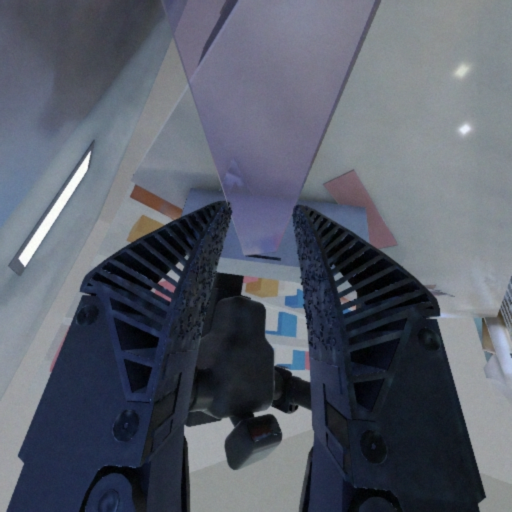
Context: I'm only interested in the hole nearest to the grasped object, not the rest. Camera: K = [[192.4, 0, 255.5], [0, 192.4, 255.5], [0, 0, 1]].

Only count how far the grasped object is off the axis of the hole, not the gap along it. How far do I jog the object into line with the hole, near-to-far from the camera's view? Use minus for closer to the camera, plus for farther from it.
+2 mm

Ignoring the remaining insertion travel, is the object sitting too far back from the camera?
No.

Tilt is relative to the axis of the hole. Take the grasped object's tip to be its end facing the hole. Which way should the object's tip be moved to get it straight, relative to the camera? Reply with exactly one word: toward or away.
toward

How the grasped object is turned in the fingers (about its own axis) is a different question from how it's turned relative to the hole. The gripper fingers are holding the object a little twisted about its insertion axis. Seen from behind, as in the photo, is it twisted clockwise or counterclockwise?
Counterclockwise

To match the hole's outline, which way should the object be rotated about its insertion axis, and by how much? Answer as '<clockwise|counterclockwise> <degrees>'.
clockwise 15

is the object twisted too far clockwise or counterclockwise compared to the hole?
counterclockwise

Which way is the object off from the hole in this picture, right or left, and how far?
Left, 3 mm
